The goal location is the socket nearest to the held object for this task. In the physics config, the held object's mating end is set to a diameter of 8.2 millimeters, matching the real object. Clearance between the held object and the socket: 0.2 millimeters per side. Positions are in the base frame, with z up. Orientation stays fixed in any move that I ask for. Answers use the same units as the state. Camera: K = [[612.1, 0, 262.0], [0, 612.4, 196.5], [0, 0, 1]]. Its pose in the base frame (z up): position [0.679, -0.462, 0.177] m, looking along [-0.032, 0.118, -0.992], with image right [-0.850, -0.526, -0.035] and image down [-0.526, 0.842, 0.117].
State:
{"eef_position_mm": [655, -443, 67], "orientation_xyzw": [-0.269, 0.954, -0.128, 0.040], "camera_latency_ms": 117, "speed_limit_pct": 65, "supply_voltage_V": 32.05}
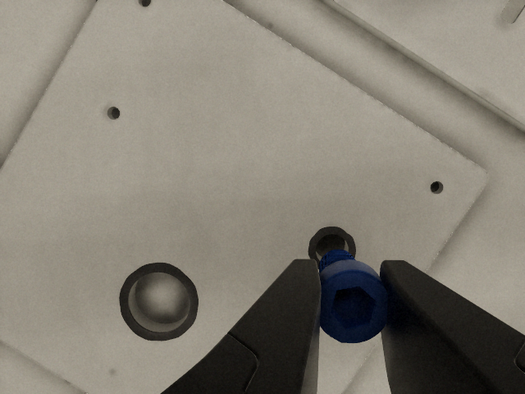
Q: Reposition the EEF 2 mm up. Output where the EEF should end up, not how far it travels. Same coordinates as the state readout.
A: [655, -443, 69]
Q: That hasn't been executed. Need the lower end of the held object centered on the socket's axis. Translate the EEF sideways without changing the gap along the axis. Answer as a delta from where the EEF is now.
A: [-3, 2, 0]
